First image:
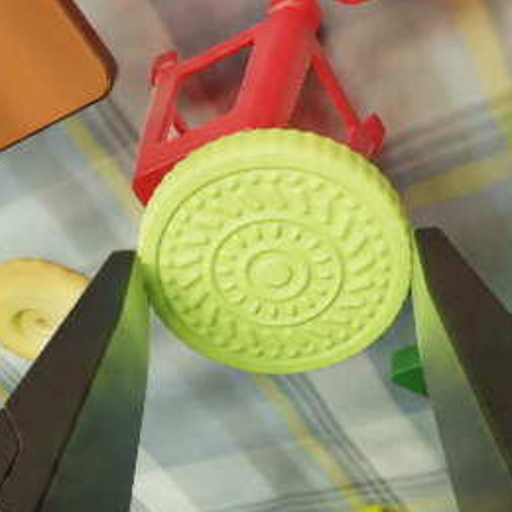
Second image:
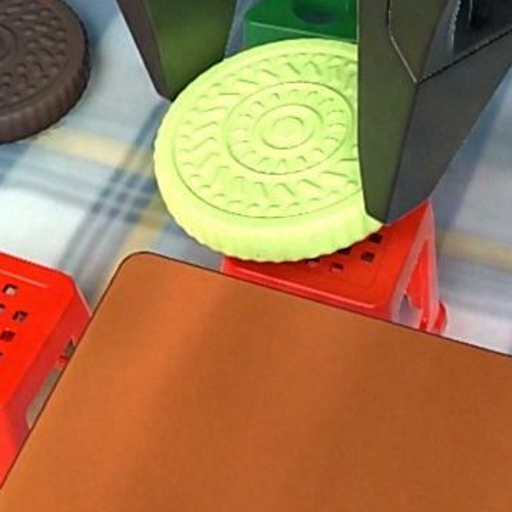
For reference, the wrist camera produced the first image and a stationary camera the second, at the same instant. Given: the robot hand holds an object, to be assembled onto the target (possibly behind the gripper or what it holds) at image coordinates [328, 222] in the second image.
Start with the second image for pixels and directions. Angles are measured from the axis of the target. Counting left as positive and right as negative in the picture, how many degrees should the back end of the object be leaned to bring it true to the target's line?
-9.9°
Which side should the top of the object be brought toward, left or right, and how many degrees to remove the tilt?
Right, 9.9°
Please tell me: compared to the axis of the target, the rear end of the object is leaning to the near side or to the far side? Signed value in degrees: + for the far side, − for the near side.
2.5
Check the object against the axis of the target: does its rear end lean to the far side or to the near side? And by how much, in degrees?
2.5° to the far side
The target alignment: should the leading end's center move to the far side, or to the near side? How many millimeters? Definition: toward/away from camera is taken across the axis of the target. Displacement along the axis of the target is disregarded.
6.7 mm to the near side
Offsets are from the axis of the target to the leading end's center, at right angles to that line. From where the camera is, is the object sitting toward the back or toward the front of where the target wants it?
back
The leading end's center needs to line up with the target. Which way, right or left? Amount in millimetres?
5.9 mm right
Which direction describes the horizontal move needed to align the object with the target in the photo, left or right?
Right
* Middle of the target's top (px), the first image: [231, 215]
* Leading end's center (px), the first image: [275, 248]
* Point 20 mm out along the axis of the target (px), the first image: [205, 292]
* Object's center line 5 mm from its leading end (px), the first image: [274, 265]
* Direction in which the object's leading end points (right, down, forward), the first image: [0.06, -0.58, 0.82]
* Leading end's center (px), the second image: [294, 160]
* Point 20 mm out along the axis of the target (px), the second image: [332, 139]
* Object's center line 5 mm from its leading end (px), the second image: [289, 138]
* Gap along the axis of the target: 7.5 mm
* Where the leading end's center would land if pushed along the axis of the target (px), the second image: [294, 190]
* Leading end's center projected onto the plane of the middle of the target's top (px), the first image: [281, 221]
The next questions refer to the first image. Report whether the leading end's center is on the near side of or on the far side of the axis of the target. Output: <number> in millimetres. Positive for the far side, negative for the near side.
-1.9
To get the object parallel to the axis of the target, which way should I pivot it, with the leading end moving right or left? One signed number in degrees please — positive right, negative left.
7.0
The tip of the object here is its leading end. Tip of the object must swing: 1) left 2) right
2
